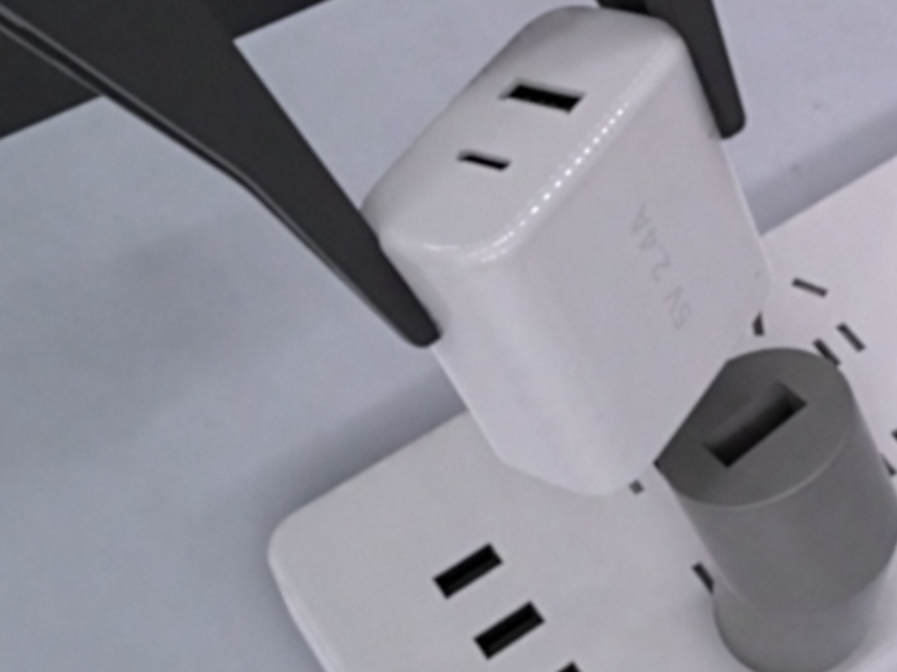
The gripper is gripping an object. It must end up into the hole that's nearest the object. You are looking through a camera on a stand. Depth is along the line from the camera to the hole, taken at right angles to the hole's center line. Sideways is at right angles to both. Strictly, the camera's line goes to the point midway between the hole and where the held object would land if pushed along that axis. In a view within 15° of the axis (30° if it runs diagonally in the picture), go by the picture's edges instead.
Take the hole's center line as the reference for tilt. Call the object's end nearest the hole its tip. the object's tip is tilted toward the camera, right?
no
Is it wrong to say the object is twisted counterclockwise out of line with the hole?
No
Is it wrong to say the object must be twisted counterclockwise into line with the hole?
Yes
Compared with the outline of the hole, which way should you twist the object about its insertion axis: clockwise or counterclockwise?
Twist it clockwise.
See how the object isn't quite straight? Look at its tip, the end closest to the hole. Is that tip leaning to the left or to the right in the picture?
Left
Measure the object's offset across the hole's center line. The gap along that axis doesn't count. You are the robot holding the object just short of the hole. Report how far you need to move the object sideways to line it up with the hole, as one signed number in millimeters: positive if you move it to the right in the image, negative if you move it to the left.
+11.9 mm
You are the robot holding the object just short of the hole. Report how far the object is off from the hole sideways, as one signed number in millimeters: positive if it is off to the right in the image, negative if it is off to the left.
-11.9 mm
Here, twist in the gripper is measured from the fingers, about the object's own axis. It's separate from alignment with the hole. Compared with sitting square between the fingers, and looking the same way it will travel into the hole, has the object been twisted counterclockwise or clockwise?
counterclockwise
